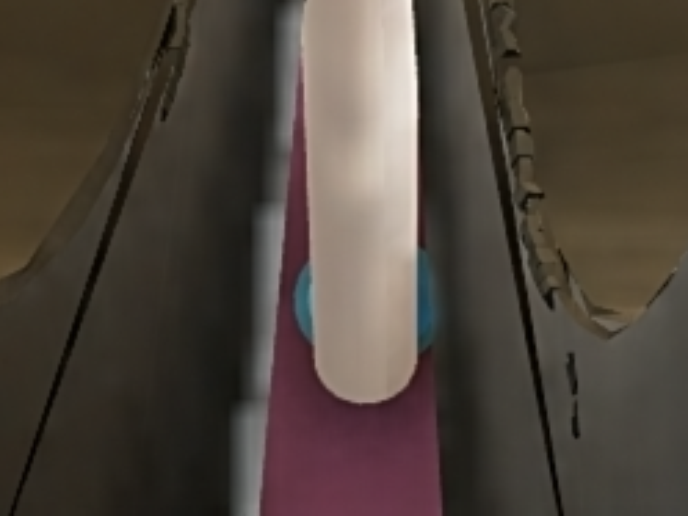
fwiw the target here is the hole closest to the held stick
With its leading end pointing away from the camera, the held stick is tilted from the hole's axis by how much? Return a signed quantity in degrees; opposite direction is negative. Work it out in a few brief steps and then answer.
Leading end at (365,360)
30 mm back along its center line: (359,72)
If it were straight, that would be at (356,94)
The difference has a component of 21.8 px away from the camera
At about 13.45 px/mm, that's 21.8 / 13.45 = 1.6 mm
Its back end leans asin(1.6 / 30) = 3° that way, so its leading end points towards the camera
So: -3
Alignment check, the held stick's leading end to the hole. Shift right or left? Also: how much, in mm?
right, 0.5 mm
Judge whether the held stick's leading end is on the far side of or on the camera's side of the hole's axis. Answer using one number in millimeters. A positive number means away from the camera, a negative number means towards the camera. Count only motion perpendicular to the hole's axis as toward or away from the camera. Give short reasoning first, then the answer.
Leading end at (365,360), hole at (371,298)
Gap along the axis ≈ 2.3 mm
Pushed straight in, it lands at (366,378)
Its miss has a component of 79.6 px towards the camera
Scale that way ≈ 12.87 px/mm
Offset = 79.6 / 12.87 = 6.2 mm
So: -6.2
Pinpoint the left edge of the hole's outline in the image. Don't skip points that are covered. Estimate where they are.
(307,300)
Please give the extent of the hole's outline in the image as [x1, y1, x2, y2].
[308, 243, 434, 356]
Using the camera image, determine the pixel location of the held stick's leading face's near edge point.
(366,406)
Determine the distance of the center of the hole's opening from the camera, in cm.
19.8 cm
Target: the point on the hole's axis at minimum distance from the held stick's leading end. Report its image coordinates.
(370,280)
